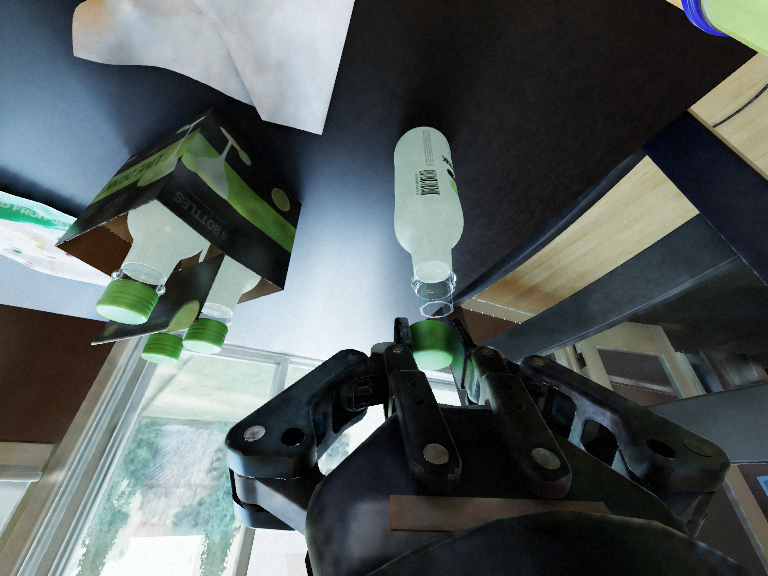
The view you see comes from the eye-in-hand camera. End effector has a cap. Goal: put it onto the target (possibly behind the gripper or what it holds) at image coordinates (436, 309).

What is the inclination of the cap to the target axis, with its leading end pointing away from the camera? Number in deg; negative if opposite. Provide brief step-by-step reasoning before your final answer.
If it were straight, the cap would be seen about 65° from end-on
It's seen about 59° from end-on
Its tail end leans 65 - 59 = 6° nearer to the camera, so its leading end points further from the camera
=> +6
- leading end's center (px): (427,331)
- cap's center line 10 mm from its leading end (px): (428,347)
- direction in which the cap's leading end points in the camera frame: [0.02, -0.77, 0.64]
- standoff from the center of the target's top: 13.9 mm
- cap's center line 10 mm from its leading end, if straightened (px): (428,348)
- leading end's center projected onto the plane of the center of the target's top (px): (426,310)
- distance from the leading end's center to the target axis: 6.2 mm
